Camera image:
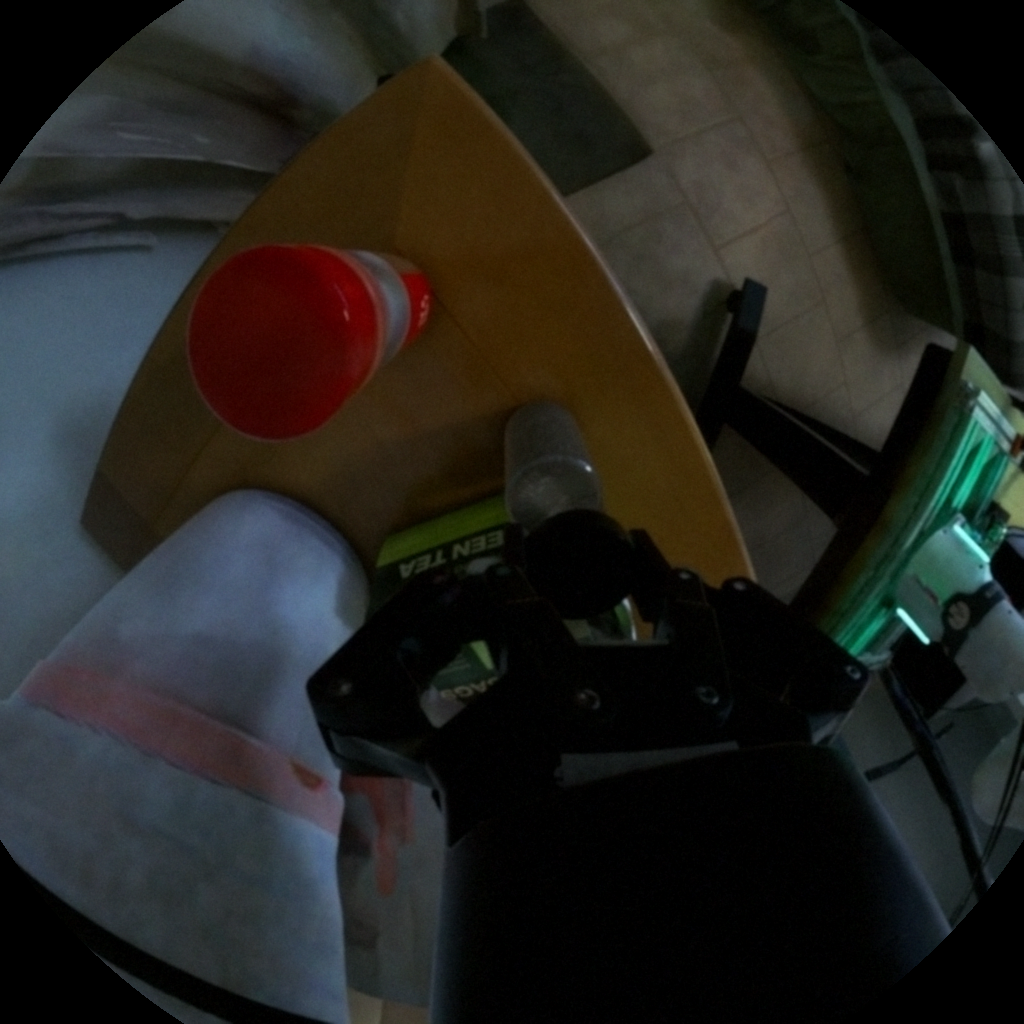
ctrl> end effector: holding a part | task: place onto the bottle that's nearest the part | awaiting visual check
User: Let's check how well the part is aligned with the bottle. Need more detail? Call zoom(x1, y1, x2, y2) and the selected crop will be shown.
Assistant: zoom(450, 440, 660, 650)
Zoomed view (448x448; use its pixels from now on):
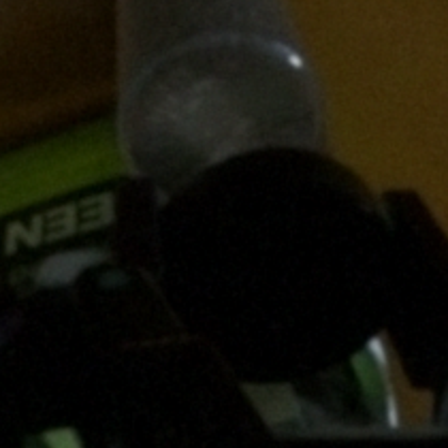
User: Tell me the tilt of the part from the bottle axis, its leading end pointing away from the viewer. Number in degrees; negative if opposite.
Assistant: 4
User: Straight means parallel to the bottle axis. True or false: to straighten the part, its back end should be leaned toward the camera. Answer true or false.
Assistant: false
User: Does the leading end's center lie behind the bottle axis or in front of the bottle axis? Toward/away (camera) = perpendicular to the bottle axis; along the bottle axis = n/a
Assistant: Behind
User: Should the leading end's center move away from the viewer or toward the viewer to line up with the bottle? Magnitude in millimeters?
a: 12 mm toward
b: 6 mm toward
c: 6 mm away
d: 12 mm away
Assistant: a
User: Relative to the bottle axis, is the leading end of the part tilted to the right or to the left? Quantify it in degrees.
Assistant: 0°
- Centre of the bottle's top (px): [225, 135]
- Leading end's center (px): [270, 253]
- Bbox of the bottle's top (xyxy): [133, 52, 316, 210]
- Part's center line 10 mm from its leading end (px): [277, 286]
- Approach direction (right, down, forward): [-0.02, -0.54, 0.84]
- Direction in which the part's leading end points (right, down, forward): [0.01, -0.49, 0.87]
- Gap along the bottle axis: 25 mm
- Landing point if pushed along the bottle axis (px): [253, 178]
